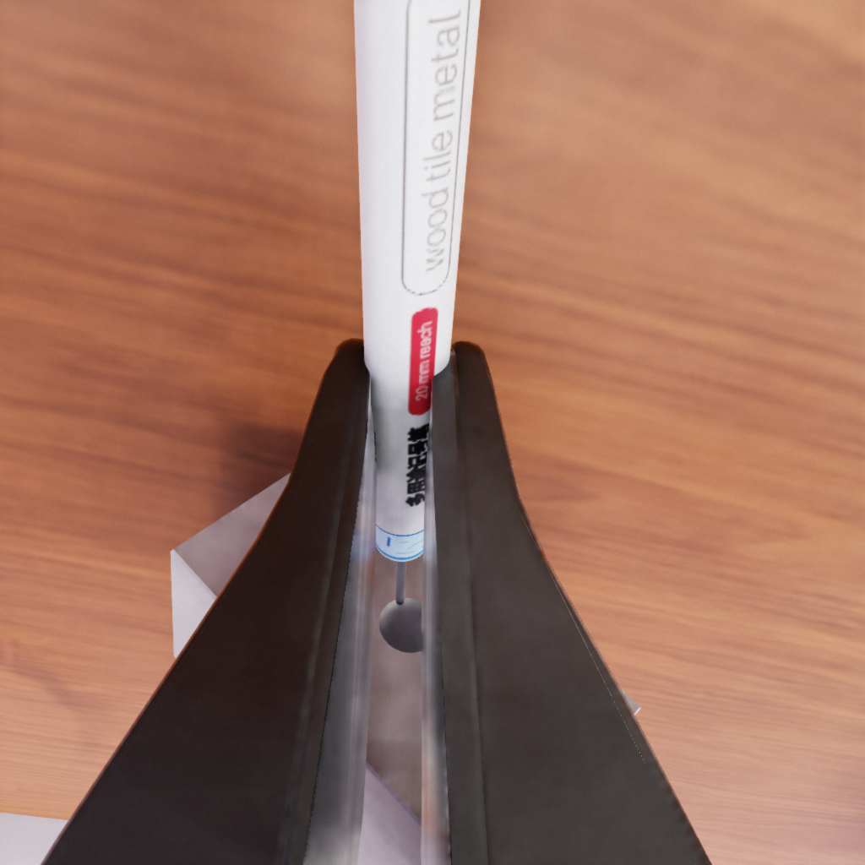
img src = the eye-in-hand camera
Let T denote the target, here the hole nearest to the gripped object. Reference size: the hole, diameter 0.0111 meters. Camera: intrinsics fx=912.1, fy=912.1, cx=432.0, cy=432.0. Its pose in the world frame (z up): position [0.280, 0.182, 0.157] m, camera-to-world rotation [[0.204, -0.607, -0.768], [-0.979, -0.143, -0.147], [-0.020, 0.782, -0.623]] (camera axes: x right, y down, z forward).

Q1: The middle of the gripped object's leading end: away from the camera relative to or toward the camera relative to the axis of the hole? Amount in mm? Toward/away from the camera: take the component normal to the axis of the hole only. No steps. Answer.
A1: away, 2 mm
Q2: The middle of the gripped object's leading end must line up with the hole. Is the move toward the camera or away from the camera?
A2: toward
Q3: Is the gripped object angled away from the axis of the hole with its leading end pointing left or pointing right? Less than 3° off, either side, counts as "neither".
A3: right
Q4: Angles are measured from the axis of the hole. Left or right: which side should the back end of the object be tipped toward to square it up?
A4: Right
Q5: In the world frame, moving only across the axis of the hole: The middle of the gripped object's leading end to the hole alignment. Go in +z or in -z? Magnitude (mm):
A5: +z, 3 mm
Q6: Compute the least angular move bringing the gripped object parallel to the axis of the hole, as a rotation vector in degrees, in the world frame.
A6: [0, 1, -9]
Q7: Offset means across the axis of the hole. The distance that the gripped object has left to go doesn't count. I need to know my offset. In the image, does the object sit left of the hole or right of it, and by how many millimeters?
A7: Left of it, 3 mm
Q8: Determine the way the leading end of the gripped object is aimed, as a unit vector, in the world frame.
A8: [-0.99, -0.16, -0.02]
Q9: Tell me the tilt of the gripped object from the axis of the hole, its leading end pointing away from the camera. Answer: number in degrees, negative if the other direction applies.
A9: 3.8
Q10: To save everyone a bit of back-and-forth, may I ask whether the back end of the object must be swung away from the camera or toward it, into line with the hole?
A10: Away
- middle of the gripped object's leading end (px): (400, 603)
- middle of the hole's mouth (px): (408, 624)
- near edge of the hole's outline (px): (398, 650)
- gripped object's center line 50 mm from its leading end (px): (404, 441)
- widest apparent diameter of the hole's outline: 60 px
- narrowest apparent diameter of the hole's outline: 53 px
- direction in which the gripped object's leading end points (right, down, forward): [-0.04, 0.61, 0.79]
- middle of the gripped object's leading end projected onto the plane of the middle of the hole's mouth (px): (397, 609)
